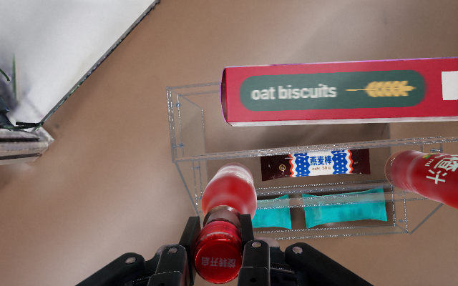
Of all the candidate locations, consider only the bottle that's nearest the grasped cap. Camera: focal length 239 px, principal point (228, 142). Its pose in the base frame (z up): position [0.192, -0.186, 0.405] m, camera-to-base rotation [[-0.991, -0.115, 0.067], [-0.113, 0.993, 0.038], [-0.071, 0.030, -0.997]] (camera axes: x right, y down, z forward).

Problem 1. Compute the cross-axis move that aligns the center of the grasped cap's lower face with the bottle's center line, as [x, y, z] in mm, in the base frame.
[0.1, -1.7, 0.0]

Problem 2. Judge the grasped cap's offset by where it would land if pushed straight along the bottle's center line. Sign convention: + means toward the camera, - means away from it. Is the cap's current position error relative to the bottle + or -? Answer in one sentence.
The error is -.

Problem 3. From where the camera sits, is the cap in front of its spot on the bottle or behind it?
behind

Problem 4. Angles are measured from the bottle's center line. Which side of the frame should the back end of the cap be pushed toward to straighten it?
Left

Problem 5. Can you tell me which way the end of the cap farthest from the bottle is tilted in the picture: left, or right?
Right

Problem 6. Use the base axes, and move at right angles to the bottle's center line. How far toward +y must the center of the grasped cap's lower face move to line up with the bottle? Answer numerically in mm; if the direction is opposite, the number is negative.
-2

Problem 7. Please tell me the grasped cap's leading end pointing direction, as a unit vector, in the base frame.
[0.08, -0.07, -0.99]

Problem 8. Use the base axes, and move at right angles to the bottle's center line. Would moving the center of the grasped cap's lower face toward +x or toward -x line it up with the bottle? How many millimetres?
0 mm

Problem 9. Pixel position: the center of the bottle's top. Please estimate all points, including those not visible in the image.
(220, 236)

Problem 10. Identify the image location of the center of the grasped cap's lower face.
(219, 242)

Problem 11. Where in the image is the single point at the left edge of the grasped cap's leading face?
(197, 237)

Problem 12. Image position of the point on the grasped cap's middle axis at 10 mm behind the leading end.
(219, 252)

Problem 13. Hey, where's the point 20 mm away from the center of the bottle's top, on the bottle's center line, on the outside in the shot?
(217, 252)

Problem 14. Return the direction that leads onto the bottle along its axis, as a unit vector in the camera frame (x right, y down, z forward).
[0.07, -0.03, 1.00]

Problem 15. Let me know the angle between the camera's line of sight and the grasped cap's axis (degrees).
29

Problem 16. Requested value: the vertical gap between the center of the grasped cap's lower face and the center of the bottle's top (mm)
4

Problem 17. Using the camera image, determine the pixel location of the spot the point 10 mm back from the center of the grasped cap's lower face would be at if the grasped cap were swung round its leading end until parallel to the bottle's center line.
(218, 250)

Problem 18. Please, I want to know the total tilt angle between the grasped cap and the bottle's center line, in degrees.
6
